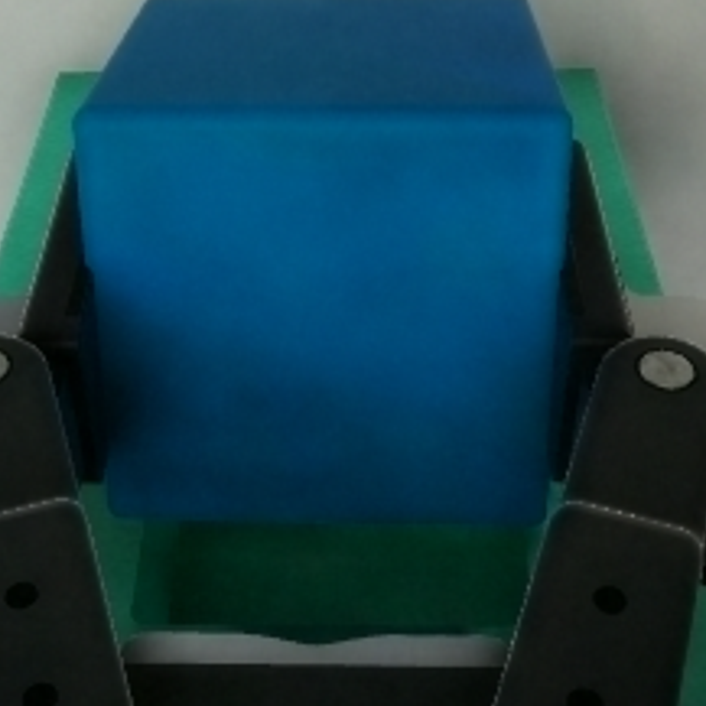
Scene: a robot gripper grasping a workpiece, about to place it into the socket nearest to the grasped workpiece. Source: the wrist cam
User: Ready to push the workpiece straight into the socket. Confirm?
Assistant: Not yet. Swing the workpiece's rear end 12.3° towards the camera, pivoting on its leading end. Move the workpiece 2 mm right. Then slide it straight in.
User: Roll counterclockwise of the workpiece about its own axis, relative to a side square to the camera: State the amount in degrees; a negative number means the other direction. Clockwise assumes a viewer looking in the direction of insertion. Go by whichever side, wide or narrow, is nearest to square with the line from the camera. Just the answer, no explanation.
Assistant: -2.3
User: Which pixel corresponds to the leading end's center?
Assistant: x=332, y=410
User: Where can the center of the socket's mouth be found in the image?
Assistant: x=350, y=460
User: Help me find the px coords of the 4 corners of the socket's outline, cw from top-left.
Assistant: x=173, y=329, x=527, y=329, x=578, y=626, x=128, y=624
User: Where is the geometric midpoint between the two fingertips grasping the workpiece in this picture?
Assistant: x=328, y=190
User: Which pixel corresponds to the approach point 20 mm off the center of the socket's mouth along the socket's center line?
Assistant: x=350, y=348
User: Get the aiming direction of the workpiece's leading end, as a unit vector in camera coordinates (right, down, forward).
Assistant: [0.02, 0.91, 0.40]
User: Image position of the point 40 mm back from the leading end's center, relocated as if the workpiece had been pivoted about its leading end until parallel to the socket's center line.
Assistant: x=329, y=153
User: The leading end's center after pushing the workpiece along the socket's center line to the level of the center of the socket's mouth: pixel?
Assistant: x=333, y=459
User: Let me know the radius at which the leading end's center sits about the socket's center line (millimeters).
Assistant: 2 mm
